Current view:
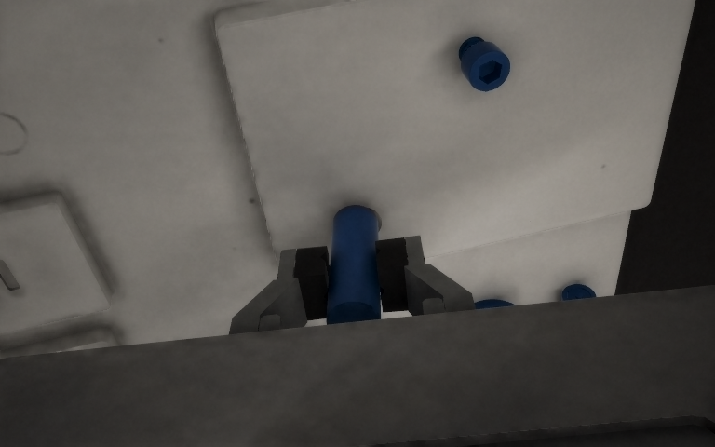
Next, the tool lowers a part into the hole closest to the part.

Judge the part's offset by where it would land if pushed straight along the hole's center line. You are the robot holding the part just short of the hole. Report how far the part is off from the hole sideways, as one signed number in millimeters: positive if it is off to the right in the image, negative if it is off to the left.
-0.8 mm

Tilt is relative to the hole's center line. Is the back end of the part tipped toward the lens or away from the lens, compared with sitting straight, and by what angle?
Toward the lens, 6°

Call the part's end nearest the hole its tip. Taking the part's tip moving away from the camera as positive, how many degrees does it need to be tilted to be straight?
-6°

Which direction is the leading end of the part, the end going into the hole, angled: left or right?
right

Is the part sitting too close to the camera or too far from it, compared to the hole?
Too close
